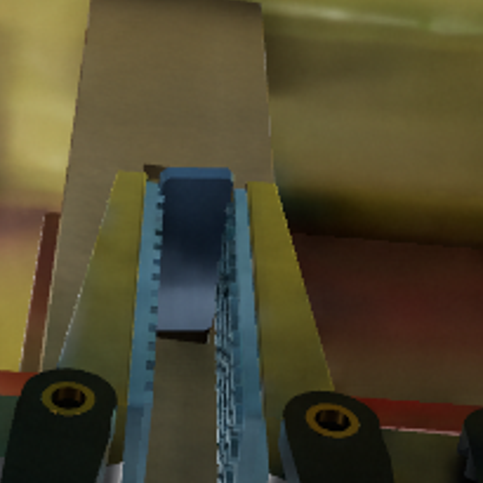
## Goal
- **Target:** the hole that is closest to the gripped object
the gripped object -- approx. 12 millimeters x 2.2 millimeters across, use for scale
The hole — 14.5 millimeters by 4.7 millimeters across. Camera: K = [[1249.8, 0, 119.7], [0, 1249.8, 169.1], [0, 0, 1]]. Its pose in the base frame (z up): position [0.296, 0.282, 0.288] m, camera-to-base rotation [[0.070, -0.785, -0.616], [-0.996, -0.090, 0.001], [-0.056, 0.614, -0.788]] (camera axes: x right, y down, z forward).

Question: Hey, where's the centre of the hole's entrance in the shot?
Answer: (171, 330)
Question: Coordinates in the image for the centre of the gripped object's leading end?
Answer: (178, 327)
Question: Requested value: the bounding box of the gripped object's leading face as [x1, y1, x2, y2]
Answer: [144, 323, 211, 331]
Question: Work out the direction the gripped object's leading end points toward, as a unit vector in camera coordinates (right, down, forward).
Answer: [-0.06, 0.80, 0.60]
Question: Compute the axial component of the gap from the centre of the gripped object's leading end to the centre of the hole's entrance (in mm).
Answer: 7.7
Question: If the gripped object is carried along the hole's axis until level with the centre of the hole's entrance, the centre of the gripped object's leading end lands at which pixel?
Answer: (172, 357)
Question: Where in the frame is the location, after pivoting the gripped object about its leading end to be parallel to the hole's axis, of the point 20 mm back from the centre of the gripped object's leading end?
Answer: (198, 243)
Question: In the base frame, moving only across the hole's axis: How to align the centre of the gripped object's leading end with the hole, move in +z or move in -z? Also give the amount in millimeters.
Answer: 6.7 mm -z
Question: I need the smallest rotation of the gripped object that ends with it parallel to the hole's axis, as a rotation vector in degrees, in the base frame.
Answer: [0, -1, -4]
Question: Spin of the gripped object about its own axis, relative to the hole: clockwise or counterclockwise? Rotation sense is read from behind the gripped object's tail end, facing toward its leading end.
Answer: counterclockwise
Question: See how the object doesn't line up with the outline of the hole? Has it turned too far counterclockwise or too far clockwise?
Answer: counterclockwise
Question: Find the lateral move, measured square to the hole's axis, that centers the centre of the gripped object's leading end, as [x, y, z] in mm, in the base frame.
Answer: [0.0, 0.2, -6.7]
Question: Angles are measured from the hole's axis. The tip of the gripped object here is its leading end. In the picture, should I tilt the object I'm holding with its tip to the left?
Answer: Yes
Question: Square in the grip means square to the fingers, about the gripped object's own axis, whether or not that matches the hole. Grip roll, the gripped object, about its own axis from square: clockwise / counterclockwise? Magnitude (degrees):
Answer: 8° counterclockwise
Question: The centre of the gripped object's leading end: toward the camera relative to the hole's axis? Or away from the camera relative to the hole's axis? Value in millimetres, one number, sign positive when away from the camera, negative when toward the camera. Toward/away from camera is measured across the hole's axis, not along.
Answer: -6.7
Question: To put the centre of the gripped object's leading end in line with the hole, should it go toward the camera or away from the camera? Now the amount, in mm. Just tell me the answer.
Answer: 6.7 mm away
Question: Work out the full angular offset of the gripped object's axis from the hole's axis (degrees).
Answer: 4
